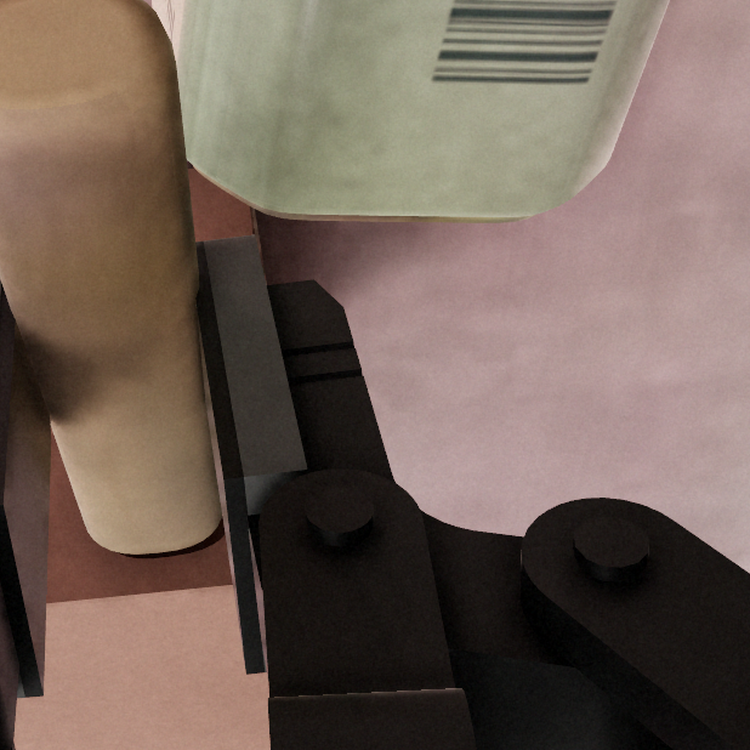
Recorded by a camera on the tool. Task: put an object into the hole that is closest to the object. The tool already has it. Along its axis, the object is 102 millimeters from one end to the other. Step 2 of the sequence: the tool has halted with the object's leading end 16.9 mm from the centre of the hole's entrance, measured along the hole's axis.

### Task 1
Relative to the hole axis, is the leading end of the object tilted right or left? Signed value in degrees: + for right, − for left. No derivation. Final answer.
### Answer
-1

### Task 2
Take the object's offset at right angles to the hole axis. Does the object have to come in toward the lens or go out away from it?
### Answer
out

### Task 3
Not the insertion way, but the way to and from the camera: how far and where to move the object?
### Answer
11 mm farther from the camera

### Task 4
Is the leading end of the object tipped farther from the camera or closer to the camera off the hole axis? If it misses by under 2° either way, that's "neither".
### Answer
Farther

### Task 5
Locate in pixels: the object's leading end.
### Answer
(153, 505)

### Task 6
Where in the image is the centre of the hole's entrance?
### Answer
(166, 512)

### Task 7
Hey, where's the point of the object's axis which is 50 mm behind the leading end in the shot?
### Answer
(116, 342)

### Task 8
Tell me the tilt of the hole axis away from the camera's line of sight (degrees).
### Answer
36°

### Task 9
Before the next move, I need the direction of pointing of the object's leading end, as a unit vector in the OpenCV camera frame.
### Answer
[0.12, 0.51, 0.85]

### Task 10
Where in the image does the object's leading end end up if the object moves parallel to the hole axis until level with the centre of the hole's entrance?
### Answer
(173, 578)

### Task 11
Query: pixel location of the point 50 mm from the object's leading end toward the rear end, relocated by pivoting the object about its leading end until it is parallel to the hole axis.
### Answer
(79, 232)
